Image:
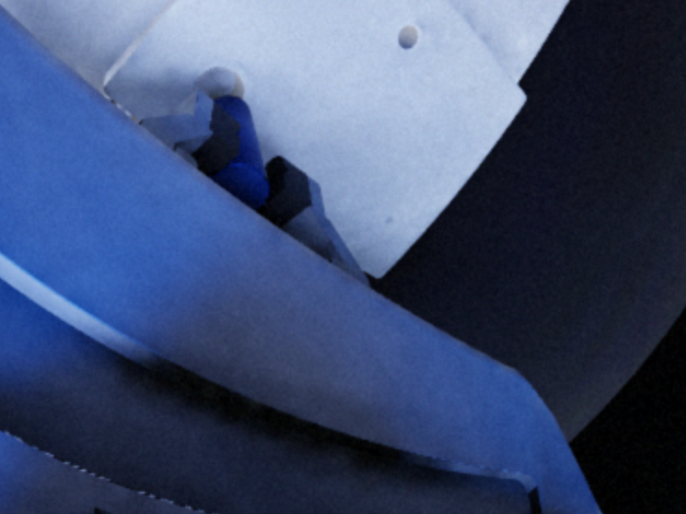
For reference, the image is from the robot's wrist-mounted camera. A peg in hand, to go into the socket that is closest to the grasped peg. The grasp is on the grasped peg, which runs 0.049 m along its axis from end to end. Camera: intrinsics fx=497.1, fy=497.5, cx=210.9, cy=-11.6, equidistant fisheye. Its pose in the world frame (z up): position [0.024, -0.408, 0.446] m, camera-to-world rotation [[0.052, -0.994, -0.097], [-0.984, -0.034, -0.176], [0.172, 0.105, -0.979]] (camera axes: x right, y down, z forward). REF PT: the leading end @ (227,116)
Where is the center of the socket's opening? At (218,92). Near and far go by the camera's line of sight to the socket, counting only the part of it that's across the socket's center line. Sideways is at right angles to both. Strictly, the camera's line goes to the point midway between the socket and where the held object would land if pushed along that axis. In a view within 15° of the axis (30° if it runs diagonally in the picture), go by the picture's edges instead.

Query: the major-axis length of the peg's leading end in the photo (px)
47

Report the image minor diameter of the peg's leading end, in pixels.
43

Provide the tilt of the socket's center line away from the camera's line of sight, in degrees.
21

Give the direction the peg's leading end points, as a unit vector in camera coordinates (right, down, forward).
[-0.02, -0.13, 0.99]

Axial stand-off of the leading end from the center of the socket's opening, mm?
3 mm

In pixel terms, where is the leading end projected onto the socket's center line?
(220,94)

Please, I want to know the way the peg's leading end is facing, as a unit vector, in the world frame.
[0.03, -0.15, -0.99]

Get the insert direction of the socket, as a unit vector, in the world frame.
[0.00, 0.00, -1.00]

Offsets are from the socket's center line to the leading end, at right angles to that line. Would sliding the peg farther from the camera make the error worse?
Yes

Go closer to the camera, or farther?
Closer.

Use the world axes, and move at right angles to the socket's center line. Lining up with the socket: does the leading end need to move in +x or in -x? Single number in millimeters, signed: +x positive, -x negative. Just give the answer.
8

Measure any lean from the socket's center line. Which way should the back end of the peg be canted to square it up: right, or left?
It should be canted right.
